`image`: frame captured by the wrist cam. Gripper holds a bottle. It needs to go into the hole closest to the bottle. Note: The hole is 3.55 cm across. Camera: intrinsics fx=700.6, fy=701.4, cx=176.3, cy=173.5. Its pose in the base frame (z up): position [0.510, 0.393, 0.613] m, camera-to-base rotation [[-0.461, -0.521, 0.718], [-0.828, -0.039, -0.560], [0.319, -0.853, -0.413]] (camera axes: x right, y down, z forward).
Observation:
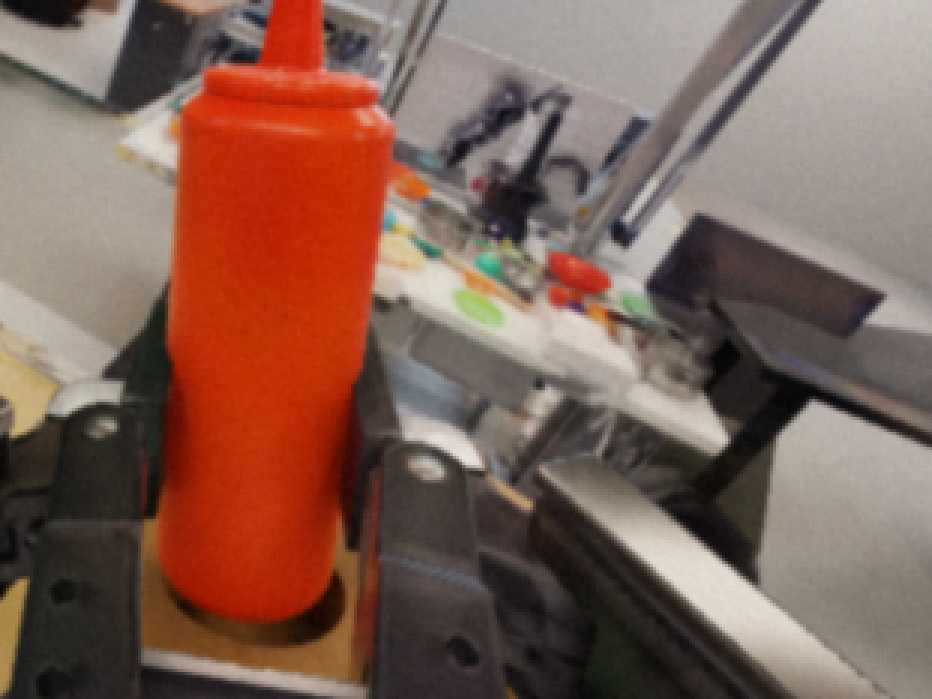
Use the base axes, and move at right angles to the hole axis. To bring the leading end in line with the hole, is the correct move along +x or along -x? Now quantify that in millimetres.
1.5 mm -x
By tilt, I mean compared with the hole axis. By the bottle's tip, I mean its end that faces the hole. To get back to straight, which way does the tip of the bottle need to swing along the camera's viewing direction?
Toward the camera
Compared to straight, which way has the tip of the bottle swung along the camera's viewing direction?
Away from the camera
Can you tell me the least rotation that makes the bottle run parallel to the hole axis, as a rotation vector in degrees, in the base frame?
[6, 6, -3]
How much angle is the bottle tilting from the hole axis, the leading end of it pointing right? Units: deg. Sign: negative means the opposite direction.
1
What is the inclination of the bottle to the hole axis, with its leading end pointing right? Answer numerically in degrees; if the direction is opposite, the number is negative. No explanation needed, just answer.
1
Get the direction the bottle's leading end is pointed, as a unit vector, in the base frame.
[-0.31, -0.12, -0.94]
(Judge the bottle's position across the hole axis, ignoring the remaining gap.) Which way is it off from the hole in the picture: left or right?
Left
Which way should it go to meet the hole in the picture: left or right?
Right
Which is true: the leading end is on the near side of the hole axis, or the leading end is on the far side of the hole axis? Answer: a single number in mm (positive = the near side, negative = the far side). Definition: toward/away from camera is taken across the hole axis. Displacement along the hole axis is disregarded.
-0.1
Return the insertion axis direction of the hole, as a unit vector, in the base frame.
[-0.41, 0.00, -0.91]
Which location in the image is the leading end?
(242, 555)
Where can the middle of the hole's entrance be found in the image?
(251, 576)
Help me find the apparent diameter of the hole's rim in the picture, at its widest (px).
191
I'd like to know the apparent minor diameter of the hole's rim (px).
118
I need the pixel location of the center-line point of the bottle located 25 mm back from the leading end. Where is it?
(253, 439)
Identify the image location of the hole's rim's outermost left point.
(161, 557)
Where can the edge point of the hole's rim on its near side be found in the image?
(244, 643)
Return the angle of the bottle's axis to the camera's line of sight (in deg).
49
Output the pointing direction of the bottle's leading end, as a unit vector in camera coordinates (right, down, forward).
[-0.06, 0.97, 0.23]
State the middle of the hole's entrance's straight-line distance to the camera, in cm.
15.5 cm
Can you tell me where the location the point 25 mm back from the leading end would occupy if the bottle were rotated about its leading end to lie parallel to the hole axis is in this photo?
(257, 430)
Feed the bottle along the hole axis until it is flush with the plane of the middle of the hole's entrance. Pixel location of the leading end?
(239, 573)
